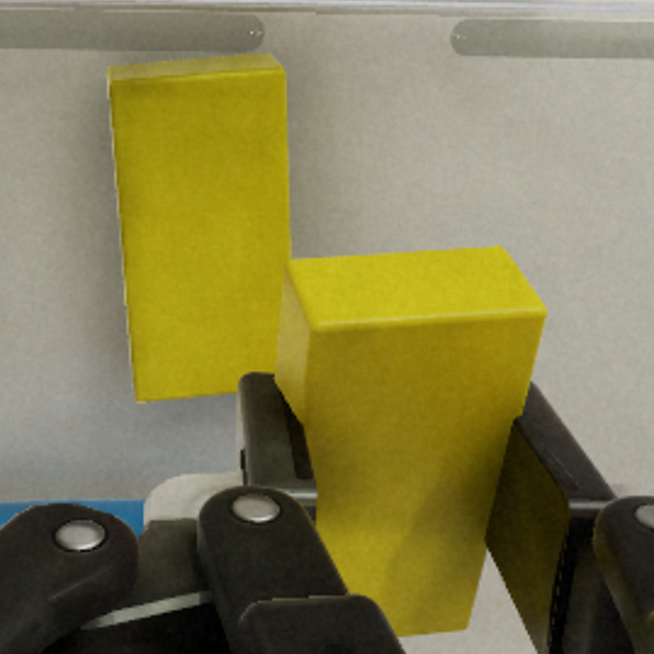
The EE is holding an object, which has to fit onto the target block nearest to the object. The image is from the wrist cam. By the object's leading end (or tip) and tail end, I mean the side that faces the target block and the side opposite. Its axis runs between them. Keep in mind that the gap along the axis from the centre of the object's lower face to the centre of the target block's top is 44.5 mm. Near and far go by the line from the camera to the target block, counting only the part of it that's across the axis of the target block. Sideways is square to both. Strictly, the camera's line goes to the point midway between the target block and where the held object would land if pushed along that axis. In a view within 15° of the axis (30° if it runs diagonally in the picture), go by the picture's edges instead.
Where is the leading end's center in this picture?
[368, 423]
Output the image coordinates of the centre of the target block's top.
[207, 244]
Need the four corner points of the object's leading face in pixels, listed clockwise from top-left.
[283, 256], [505, 241], [436, 557], [254, 574]
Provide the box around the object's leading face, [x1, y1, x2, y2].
[254, 241, 505, 574]
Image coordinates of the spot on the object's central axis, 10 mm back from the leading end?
[389, 472]
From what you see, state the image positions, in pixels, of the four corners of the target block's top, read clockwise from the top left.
[107, 81], [288, 66], [297, 390], [134, 406]
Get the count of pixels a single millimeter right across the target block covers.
5.8
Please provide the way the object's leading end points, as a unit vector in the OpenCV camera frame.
[-0.13, -0.55, 0.82]
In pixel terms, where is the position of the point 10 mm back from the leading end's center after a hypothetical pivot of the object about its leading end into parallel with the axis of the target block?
[387, 458]
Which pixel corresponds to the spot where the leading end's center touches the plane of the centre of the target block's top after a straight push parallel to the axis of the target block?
[306, 304]
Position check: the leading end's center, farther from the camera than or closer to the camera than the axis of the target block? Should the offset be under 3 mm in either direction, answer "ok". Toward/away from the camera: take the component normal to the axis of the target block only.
Farther
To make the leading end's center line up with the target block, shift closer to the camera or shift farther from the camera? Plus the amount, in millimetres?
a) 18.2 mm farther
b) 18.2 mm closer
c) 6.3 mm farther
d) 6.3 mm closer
b
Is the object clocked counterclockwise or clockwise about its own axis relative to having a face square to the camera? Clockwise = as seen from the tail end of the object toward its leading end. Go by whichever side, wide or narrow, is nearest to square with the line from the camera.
Clockwise
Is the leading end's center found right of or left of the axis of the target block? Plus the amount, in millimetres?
11.6 mm right
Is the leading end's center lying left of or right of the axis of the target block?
Right
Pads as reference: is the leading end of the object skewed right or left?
Left
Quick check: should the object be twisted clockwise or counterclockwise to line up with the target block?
counterclockwise
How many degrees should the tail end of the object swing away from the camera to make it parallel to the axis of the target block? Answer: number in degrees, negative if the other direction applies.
-14
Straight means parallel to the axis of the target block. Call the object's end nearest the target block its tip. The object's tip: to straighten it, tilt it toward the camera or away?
Away, by 14°.
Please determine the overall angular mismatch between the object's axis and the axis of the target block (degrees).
14
